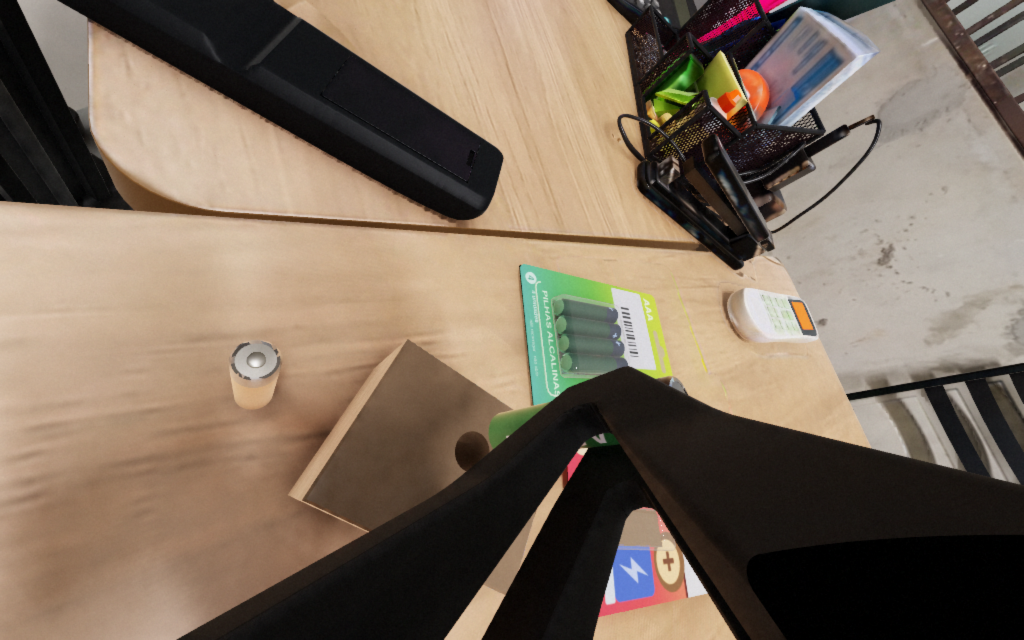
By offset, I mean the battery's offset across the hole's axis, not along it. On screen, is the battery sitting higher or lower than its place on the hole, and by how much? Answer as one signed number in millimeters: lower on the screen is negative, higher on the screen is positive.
+3.1 mm
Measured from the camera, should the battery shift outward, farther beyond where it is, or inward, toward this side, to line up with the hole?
Outward
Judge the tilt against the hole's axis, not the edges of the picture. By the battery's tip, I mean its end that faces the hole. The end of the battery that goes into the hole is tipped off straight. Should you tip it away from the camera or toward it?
away
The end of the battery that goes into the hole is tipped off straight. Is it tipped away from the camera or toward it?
toward
